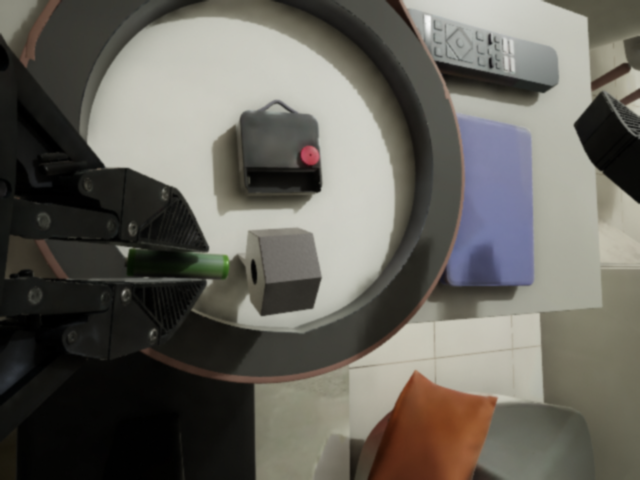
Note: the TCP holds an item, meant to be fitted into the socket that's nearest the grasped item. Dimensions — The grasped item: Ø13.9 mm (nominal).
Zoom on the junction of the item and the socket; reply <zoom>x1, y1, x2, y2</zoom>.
<zoom>100, 200, 260, 360</zoom>
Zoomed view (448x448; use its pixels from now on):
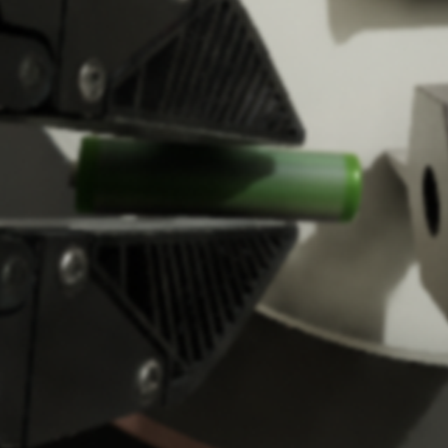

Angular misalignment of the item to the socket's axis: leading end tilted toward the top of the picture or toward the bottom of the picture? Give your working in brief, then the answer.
Leading end at (355, 188)
50 mm back along its center line: (71, 173)
If it were straight, that would be at (71, 215)
The difference has a component of 41.5 px toward the top of the picture
At about 5.63 px/mm, that's 41.5 / 5.63 = 7.4 mm
Its tail end leans asin(7.4 / 50) = 9° that way, so its leading end points toward the bottom of the picture
So: down

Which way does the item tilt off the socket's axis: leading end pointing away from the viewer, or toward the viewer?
away

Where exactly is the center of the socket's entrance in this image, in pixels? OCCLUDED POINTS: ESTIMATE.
(431, 201)

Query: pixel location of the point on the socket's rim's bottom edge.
(434, 237)

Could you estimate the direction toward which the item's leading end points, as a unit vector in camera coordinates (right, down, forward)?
[0.90, 0.09, 0.44]

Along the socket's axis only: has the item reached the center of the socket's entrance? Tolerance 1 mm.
no

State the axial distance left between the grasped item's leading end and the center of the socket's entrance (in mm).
14.7

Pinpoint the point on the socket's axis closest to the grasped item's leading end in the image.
(357, 208)

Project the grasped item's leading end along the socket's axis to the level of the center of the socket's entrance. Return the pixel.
(429, 181)
